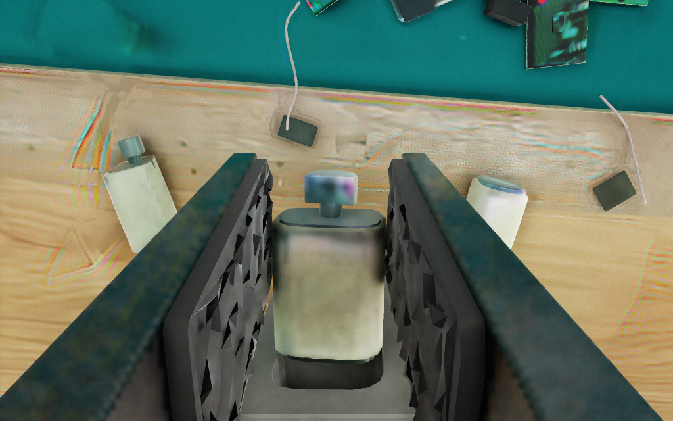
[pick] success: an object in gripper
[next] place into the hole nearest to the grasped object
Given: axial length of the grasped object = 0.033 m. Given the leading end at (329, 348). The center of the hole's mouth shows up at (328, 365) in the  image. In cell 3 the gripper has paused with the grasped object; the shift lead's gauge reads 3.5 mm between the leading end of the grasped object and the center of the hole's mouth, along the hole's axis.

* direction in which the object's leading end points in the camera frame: [-0.01, 0.97, 0.26]
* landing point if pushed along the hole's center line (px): (329, 364)

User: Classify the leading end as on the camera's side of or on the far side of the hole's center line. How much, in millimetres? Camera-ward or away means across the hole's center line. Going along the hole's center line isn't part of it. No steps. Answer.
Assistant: 0.2 mm to the far side

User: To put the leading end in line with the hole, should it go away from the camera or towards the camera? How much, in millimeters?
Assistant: 0.2 mm towards

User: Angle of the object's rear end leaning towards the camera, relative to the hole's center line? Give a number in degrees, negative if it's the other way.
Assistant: -4

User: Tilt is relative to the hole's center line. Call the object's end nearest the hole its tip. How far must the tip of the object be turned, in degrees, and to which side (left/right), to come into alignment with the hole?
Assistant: 4 degrees, right
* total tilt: 6°
